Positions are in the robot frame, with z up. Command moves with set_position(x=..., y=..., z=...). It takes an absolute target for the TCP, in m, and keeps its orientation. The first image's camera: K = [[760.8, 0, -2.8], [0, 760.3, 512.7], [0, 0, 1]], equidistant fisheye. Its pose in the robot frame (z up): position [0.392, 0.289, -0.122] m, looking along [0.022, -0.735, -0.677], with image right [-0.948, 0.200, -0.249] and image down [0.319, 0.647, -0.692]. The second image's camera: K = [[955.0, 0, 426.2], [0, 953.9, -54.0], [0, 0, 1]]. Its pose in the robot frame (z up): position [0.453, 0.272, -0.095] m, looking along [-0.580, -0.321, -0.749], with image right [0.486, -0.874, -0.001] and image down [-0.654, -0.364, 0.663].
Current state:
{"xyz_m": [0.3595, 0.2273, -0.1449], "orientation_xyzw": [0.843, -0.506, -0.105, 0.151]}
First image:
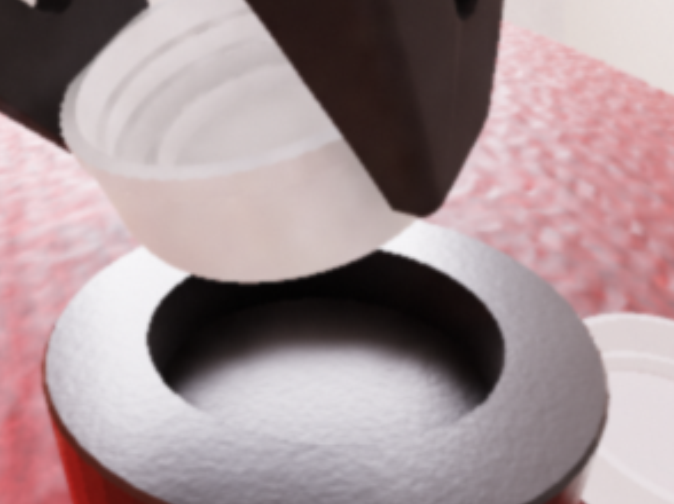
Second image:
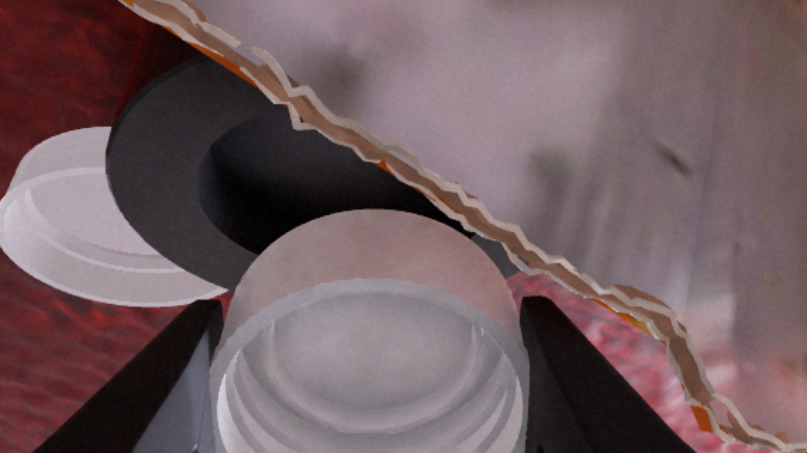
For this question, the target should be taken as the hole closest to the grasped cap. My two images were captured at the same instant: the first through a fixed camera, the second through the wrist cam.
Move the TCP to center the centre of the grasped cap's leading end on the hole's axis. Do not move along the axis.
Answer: set_position(x=0.3578, y=0.2313, z=-0.1449)
